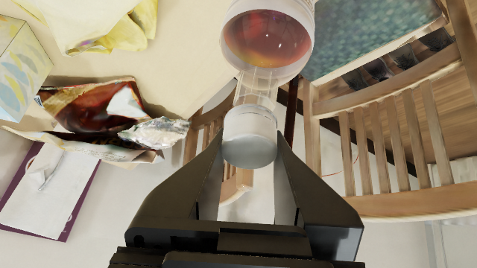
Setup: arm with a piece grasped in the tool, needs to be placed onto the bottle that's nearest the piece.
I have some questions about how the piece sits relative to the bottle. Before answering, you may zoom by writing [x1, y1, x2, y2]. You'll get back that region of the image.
[190, 60, 290, 160]
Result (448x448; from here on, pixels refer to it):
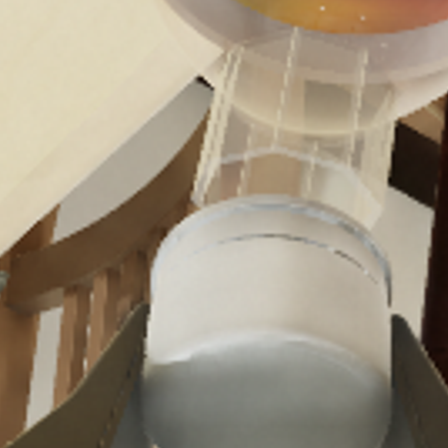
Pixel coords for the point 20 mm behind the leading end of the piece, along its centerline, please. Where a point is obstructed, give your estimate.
(267, 400)
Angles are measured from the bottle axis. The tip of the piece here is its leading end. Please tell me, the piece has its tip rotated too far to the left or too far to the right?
Too far to the left.
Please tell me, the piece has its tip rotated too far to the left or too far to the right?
Too far to the left.
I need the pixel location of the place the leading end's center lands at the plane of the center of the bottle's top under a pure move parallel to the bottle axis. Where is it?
(283, 218)
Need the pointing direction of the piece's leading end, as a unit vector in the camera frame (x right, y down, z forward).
[0.05, -0.74, 0.67]
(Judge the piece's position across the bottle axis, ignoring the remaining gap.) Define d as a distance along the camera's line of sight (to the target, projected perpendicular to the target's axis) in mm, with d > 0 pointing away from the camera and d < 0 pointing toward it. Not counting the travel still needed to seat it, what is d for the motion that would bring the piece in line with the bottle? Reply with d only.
-3.2
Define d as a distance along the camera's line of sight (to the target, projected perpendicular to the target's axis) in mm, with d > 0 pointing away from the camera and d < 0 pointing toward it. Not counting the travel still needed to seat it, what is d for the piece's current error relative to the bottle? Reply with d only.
3.2
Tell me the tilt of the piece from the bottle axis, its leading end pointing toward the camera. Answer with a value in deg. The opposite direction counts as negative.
-15
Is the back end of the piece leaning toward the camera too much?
Yes
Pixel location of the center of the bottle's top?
(286, 206)
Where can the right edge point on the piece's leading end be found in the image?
(390, 295)
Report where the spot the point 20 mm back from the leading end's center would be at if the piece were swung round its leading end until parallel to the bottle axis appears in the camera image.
(246, 419)
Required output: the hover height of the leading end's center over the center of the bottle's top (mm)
10.3 mm
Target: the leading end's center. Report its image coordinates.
(271, 283)
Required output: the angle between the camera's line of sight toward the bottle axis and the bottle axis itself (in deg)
57 deg
